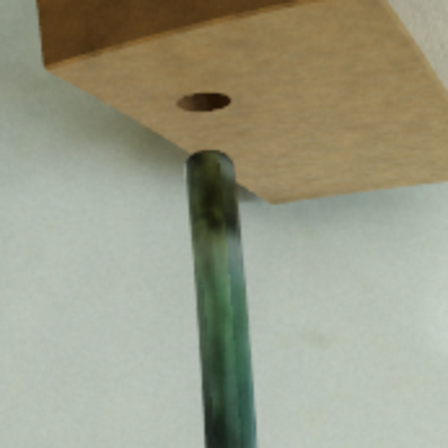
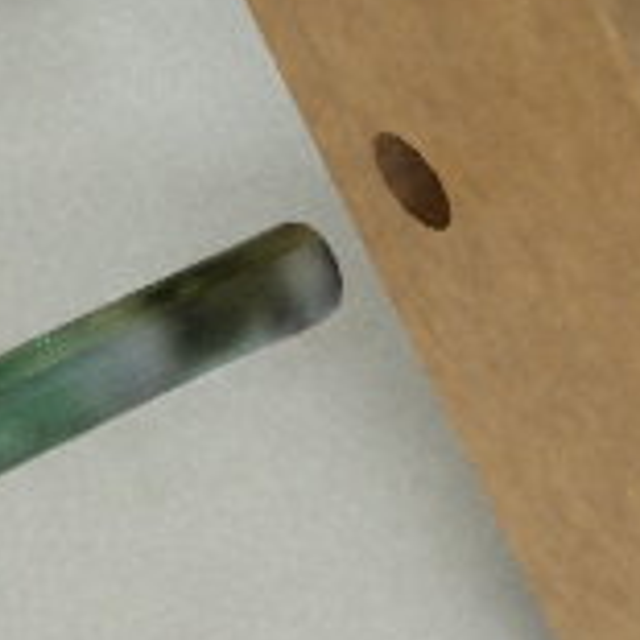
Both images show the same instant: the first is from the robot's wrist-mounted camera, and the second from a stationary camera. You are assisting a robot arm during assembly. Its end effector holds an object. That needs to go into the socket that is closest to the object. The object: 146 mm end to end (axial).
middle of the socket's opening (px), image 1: (203, 102)
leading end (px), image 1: (208, 158)
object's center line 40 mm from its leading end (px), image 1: (225, 372)
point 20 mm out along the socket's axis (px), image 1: (216, 209)
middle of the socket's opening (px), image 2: (412, 181)
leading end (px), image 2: (318, 264)
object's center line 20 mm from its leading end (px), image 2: (111, 362)
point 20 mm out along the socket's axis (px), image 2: (219, 319)
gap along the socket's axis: 10.0 mm
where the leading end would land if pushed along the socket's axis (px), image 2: (413, 196)
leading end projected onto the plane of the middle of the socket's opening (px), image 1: (202, 106)
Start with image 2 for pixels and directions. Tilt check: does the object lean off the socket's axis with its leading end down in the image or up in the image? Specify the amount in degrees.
down, 9°
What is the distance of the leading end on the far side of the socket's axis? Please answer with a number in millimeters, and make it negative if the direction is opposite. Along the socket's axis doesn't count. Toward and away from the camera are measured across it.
1.6
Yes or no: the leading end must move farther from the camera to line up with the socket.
no
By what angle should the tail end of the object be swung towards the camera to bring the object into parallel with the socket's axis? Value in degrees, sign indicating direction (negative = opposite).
-8
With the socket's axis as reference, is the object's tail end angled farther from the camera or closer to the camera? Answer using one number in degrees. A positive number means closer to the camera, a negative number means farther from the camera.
8
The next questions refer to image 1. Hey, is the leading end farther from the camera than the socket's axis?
yes
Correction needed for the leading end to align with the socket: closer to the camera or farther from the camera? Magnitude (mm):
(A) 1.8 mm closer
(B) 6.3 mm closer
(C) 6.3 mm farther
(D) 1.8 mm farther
A
